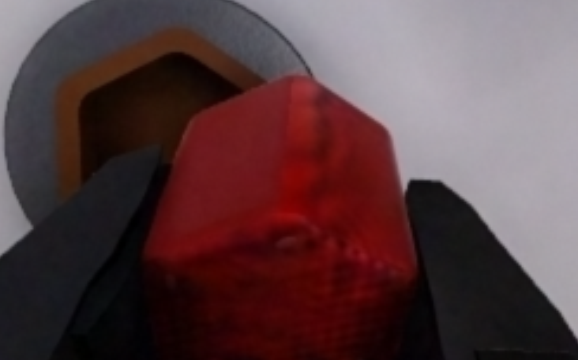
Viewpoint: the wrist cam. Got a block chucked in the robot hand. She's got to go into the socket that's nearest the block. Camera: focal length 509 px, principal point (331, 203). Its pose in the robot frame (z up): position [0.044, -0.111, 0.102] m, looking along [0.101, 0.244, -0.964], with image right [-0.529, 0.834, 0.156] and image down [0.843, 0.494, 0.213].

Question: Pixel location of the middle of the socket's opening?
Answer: (176, 154)
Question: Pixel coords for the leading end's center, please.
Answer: (290, 169)
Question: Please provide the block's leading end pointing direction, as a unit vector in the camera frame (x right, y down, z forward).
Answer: [-0.01, -0.62, 0.79]
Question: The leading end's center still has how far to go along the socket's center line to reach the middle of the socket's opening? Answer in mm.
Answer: Unclear from nearly end-on: about 13 to 26 mm. A side view would settle it.
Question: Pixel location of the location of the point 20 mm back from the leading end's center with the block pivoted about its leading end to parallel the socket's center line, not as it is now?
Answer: (299, 187)
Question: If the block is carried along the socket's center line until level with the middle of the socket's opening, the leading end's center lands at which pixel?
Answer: (284, 159)
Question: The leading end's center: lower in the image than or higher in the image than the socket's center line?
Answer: Lower
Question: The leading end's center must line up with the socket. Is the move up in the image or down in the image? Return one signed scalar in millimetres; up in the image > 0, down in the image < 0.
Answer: 2
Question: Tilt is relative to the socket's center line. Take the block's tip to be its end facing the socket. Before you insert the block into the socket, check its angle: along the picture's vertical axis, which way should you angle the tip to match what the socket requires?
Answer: Down
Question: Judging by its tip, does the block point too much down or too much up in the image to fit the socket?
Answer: up
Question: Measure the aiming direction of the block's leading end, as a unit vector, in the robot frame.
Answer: [-0.43, -0.12, -0.89]
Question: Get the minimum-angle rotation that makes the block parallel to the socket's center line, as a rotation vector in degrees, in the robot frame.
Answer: [7, -26, 0]
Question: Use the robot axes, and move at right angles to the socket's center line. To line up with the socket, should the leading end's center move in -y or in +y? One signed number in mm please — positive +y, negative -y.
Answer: -22
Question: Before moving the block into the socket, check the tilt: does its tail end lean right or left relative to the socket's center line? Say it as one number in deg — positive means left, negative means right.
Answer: 7.4
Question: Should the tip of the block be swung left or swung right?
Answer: It should be swung left.
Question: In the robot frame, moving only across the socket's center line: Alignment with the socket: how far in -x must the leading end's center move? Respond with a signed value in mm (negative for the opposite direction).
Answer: -12
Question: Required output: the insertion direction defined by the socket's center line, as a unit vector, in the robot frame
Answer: [0.00, 0.00, -1.00]
